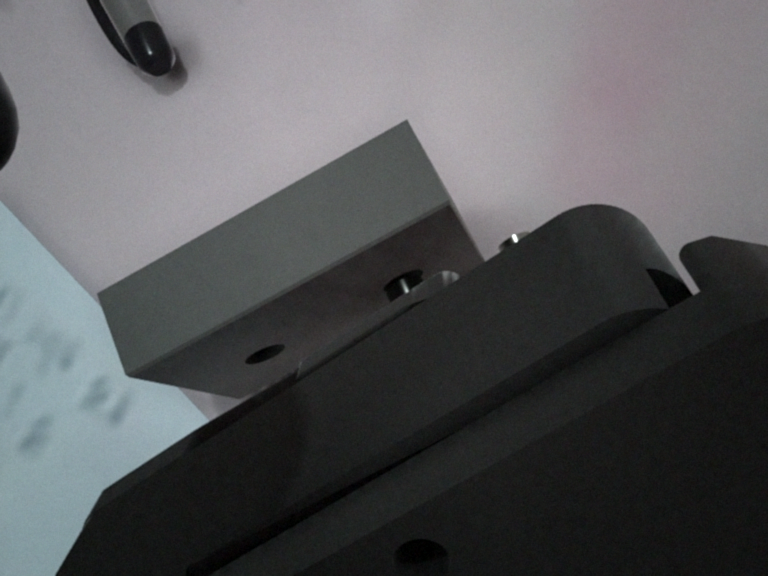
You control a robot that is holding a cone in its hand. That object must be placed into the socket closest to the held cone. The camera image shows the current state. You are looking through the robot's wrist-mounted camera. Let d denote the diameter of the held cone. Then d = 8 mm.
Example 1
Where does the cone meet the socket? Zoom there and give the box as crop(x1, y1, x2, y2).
crop(360, 240, 460, 340)
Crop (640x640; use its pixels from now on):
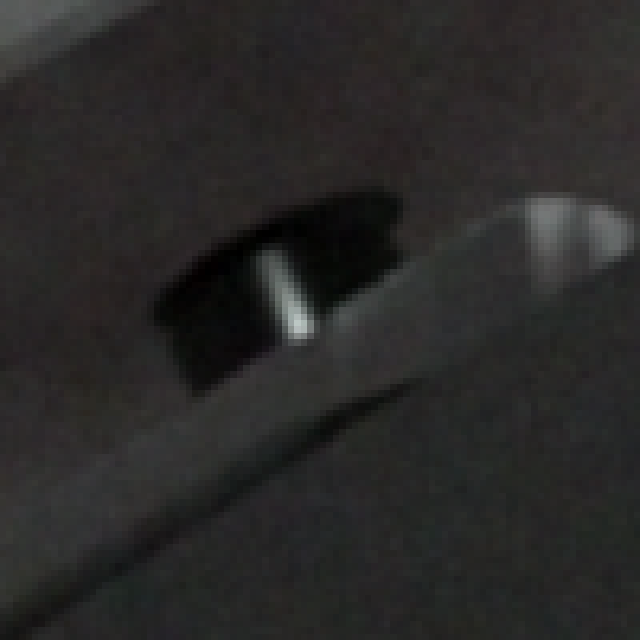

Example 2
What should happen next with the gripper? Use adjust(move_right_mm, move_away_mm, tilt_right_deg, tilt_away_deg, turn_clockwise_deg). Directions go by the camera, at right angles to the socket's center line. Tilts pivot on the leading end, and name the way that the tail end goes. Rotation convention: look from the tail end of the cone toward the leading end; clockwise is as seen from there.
adjust(0.3, -1.5, 0, 6, 0)
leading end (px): (281, 293)
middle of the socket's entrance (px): (277, 262)
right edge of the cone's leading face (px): (395, 236)
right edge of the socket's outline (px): (405, 199)
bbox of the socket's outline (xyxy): [149, 188, 404, 334]
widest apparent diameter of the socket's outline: 279 px
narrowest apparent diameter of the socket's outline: 85 px
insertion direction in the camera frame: [-0.41, -0.86, 0.31]
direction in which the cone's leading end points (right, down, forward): [-0.40, -0.82, 0.41]

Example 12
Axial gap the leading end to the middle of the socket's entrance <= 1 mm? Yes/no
yes
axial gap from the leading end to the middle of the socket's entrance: 0.5 mm
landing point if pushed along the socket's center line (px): (274, 280)
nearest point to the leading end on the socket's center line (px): (284, 275)
